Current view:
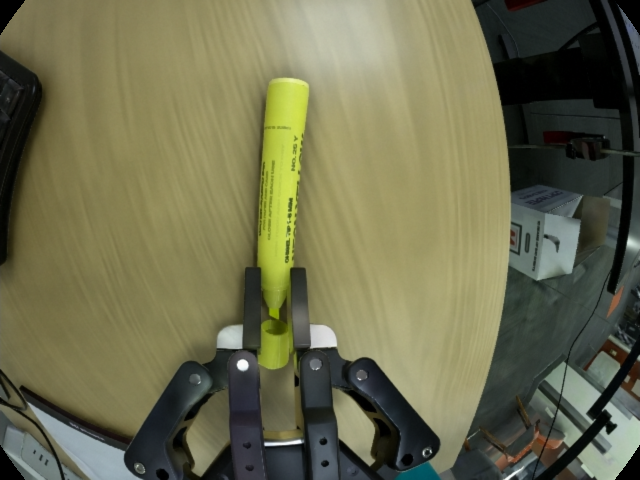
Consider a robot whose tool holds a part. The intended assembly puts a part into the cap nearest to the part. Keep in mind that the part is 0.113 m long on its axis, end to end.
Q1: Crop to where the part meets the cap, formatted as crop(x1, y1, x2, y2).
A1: crop(220, 280, 320, 380)
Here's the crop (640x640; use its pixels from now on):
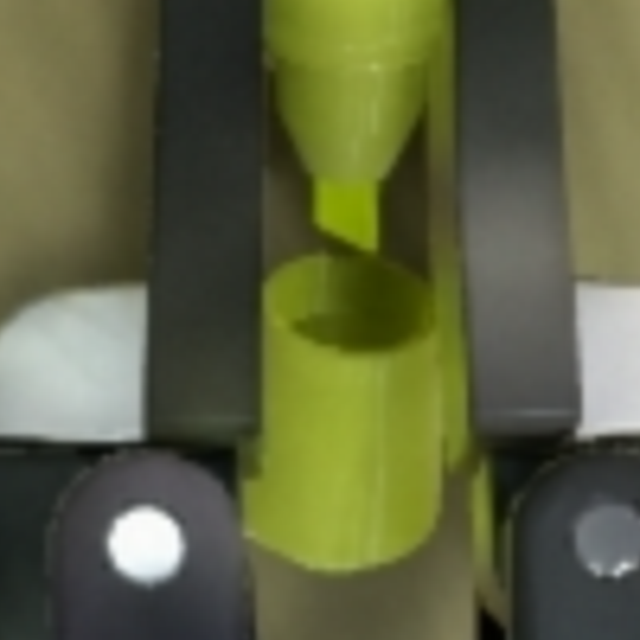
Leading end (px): (357, 244)
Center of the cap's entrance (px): (351, 302)
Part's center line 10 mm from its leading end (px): (359, 138)
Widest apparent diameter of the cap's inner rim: 158 px
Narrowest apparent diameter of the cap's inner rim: 91 px
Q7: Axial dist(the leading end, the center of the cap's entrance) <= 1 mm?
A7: No
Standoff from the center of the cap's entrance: 6.0 mm
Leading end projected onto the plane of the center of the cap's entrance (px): (352, 303)
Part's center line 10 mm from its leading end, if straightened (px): (367, 139)
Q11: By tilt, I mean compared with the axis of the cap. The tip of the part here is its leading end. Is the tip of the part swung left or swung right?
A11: It's swung right.
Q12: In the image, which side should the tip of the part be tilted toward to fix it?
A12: Left
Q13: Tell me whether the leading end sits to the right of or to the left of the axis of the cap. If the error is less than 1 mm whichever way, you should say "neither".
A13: neither
